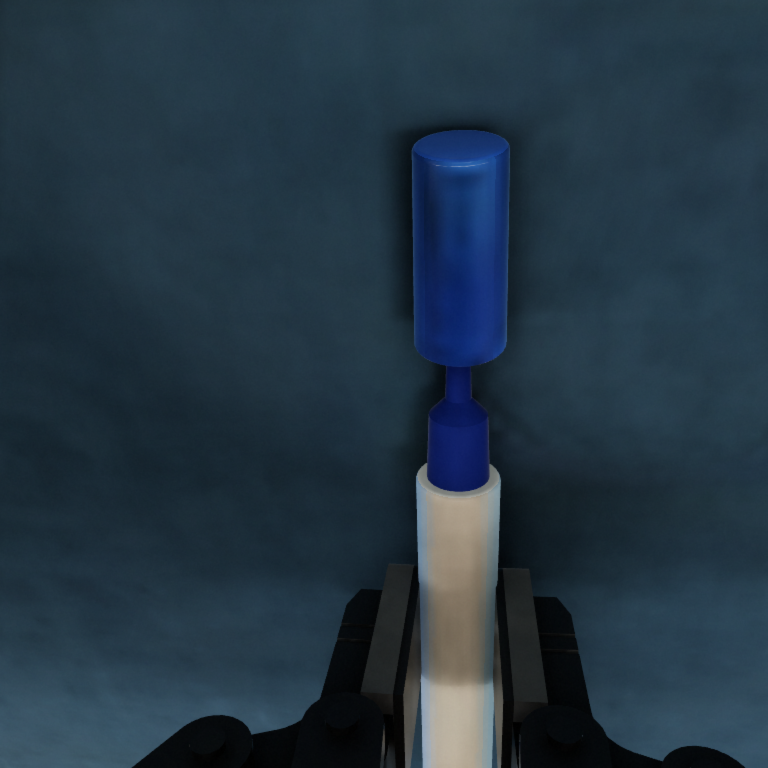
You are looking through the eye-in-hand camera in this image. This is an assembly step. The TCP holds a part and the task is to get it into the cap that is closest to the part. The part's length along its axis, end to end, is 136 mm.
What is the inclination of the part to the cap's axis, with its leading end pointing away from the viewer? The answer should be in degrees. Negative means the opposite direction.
11

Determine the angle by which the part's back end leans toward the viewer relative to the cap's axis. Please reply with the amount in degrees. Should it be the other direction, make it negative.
11

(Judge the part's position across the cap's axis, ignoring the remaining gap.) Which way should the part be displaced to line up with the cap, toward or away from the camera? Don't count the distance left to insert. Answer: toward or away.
toward

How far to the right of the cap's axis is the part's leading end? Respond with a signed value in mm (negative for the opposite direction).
0

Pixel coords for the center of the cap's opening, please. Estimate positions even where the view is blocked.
(460, 341)

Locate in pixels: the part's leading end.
(458, 358)

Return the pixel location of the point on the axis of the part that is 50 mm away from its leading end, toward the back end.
(457, 601)

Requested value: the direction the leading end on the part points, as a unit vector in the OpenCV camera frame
[-0.04, -0.91, -0.41]

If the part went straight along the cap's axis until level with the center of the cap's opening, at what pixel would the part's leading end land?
(458, 327)
